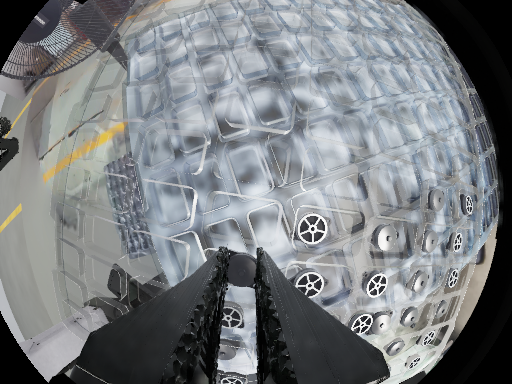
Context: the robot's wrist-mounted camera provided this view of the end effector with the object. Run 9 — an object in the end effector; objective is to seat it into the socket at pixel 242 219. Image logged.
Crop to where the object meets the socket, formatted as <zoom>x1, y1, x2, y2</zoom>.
<zoom>120, 120, 350, 350</zoom>
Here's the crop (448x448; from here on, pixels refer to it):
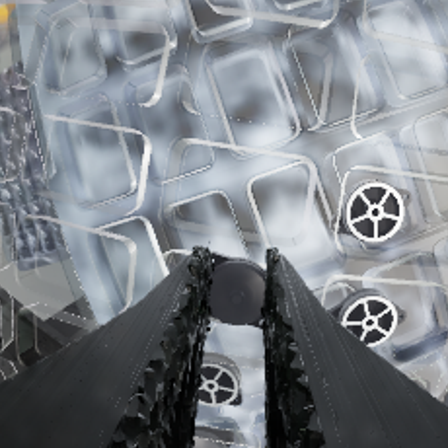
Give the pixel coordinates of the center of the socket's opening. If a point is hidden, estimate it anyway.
[238, 193]
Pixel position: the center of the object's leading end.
[237, 289]
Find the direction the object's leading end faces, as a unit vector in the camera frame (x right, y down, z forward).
[-0.05, 0.09, 0.99]
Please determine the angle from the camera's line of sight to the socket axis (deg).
6
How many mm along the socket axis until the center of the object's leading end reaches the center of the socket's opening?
Can't tell exactly from nearly end-on: about 0 to 3 mm. A side view would settle it.
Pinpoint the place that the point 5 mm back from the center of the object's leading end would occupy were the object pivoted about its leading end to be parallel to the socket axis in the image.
[235, 295]
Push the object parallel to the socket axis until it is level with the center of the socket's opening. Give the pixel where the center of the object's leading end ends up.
[238, 287]
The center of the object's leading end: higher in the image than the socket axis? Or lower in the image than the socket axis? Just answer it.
lower
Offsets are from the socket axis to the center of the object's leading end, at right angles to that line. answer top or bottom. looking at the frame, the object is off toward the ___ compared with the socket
bottom
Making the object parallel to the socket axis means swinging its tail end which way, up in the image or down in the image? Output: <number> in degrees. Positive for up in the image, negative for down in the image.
-1
